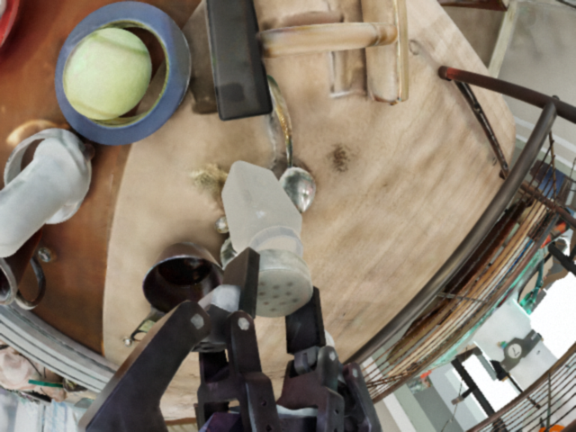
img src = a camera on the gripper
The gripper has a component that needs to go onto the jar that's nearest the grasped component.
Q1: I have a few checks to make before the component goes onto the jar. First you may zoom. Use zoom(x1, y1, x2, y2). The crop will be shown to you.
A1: zoom(170, 180, 330, 340)
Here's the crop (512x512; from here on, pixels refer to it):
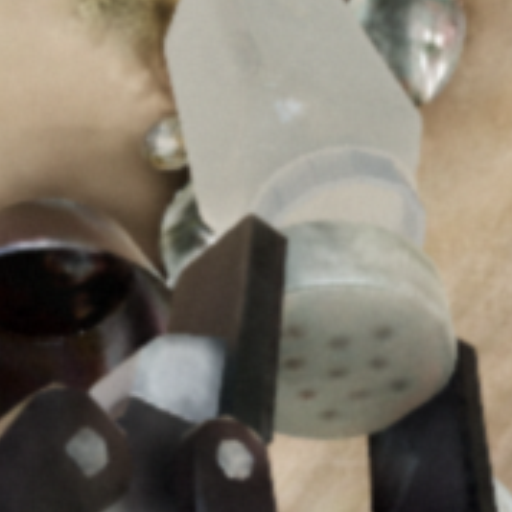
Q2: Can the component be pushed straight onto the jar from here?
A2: No. Tilt the component's back end 12 degrees right and 4 degrees to the far side, pivoting on its leading end. Shift the component 7.0 mm right and 9.3 mm to the far side. Then guide it straight on.
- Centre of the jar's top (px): (344, 246)
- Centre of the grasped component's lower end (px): (328, 303)
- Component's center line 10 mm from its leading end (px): (331, 345)
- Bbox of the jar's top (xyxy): [259, 175, 426, 309]
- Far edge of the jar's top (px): (365, 300)
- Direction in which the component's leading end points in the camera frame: [-0.10, -0.55, 0.83]
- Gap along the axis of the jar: 20.8 mm
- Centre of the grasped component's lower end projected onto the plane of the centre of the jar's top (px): (299, 228)
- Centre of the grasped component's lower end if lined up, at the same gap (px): (376, 319)
